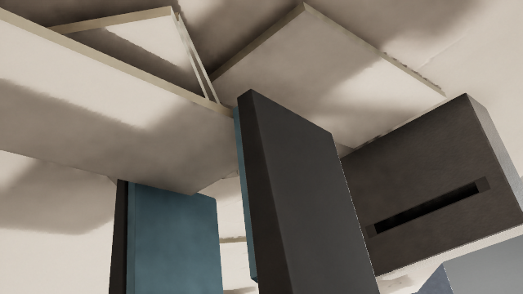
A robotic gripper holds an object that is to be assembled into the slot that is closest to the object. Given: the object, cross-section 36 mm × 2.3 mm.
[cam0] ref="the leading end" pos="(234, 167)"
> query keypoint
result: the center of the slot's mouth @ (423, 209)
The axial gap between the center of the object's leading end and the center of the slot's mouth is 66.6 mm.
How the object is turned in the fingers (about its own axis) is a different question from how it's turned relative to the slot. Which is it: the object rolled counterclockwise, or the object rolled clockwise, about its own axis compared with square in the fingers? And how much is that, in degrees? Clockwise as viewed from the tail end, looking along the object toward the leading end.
1 degree counterclockwise

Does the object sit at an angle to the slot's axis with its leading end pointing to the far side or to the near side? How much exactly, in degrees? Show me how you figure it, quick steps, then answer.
If it were straight, the object would be seen about 45° from end-on
It's seen about 46° from end-on
Its tail end leans 46 - 45 = 1° to the far side, so its leading end points to the near side
Answer: 1 degree to the near side

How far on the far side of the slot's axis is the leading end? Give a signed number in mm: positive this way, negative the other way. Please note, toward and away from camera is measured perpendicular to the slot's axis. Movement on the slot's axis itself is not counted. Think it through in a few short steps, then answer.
Leading end at (234, 167), slot at (423, 209)
Gap along the axis ≈ 66.6 mm
Pushed straight in, it lands at (361, 194)
Its miss has a component of 63.5 px to the far side
Scale that way ≈ 2.66 px/mm
Offset = 63.5 / 2.66 = 23.9 mm
Answer: 23.9

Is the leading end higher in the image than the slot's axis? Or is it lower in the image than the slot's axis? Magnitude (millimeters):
0.8 mm higher

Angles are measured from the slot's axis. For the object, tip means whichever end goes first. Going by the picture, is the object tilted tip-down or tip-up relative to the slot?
tip-down

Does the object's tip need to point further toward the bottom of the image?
No
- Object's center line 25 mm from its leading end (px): (159, 142)
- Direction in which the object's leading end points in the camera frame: [0.65, 0.25, 0.71]
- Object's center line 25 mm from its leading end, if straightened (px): (159, 151)
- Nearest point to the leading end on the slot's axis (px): (304, 185)
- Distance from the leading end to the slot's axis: 23.9 mm
